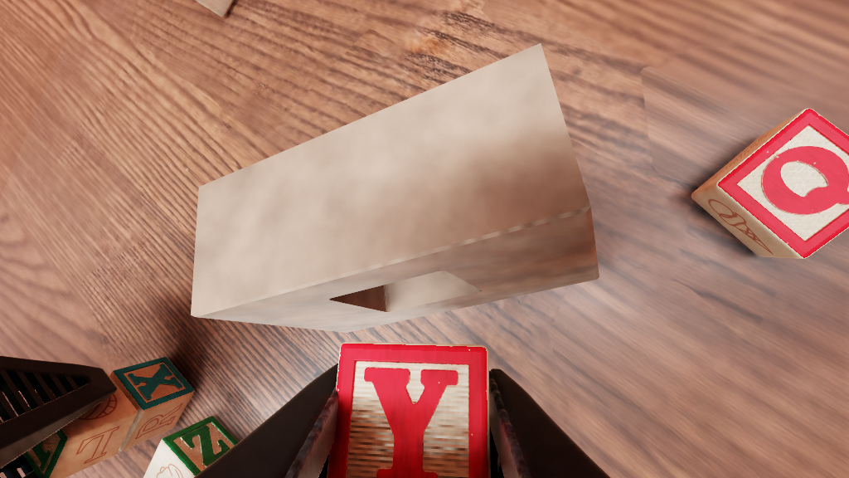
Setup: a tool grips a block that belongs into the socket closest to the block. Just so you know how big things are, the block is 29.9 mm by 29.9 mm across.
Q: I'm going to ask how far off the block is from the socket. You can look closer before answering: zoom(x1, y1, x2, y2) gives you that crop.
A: zoom(170, 88, 560, 478)
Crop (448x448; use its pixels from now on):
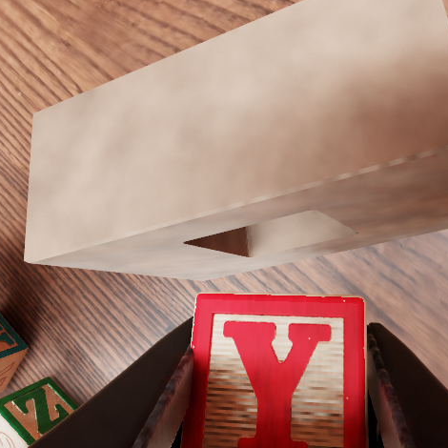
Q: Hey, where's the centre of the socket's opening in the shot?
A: [277, 237]
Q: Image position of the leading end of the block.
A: [289, 298]
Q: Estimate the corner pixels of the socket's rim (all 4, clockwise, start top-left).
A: [179, 242], [314, 209], [359, 233], [250, 257]
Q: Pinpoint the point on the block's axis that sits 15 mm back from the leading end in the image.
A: [286, 380]
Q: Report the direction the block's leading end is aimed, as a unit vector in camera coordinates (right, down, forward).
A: [0.04, -0.94, 0.33]
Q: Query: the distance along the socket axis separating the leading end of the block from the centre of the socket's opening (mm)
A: 14.5
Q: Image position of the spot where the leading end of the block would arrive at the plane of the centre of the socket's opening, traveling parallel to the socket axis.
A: [280, 228]
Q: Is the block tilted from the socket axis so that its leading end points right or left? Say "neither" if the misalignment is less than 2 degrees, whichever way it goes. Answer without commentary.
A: right
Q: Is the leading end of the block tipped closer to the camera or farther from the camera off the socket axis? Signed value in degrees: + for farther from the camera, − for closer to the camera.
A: -1
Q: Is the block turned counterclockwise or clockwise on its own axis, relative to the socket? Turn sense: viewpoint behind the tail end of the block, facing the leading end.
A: clockwise
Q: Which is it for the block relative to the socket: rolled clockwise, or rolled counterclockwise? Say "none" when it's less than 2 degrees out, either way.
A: clockwise
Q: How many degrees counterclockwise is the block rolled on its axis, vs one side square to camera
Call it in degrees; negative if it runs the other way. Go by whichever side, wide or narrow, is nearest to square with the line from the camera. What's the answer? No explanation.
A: 8
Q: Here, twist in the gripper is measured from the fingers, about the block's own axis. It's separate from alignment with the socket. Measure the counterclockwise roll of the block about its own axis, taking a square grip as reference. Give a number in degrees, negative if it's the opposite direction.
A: 6
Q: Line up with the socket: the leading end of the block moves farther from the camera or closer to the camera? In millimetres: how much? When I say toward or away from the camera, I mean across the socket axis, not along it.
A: 8.3 mm farther
